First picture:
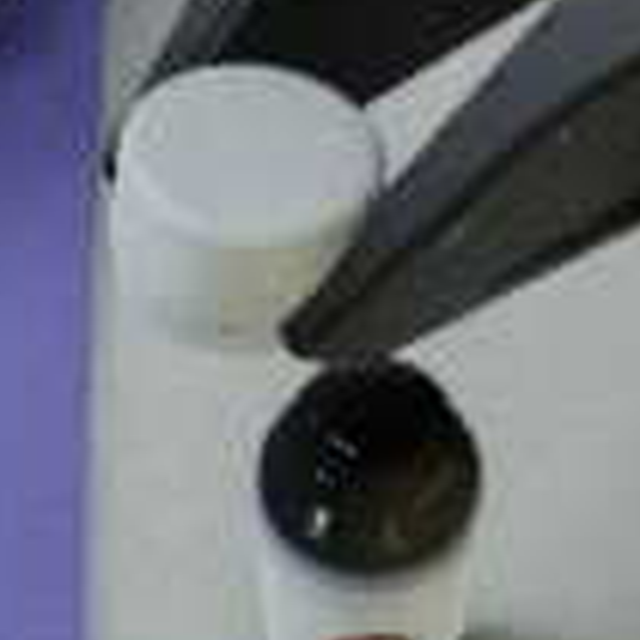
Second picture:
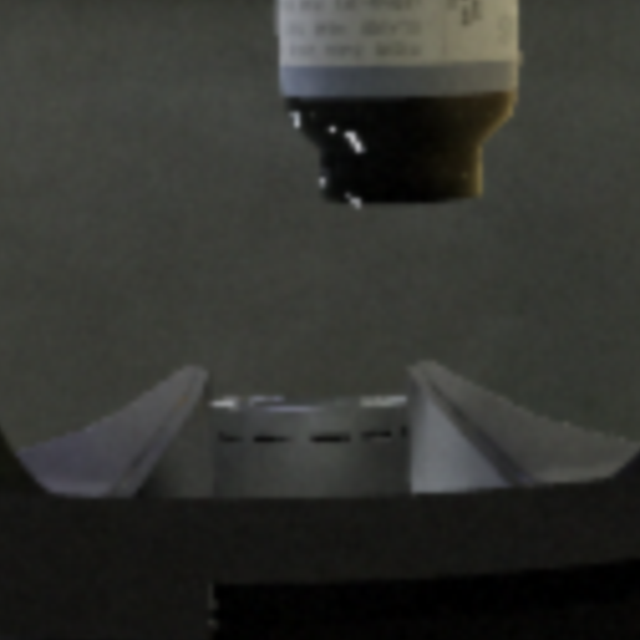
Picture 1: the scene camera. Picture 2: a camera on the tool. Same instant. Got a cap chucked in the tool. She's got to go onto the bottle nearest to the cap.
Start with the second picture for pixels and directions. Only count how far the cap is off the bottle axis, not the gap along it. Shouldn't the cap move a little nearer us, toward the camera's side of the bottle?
Yes
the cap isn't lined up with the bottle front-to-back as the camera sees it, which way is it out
back, away from the camera
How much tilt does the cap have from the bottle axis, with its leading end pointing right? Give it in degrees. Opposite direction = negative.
-0.8
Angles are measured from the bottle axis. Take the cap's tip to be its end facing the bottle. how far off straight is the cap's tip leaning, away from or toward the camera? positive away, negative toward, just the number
+10.6°
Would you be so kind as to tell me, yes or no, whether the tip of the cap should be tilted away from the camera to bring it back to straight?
No
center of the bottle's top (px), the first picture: (372, 422)
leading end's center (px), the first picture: (236, 262)
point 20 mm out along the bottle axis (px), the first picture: (378, 302)
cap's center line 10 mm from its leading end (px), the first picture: (249, 176)
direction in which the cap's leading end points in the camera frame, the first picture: [-0.23, 0.65, 0.72]
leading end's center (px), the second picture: (310, 402)
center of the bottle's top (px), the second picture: (401, 195)
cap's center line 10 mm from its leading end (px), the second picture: (311, 490)
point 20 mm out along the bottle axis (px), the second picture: (402, 383)
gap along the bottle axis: 23.8 mm
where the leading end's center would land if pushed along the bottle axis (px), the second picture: (308, 189)
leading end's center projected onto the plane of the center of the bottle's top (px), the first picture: (248, 410)
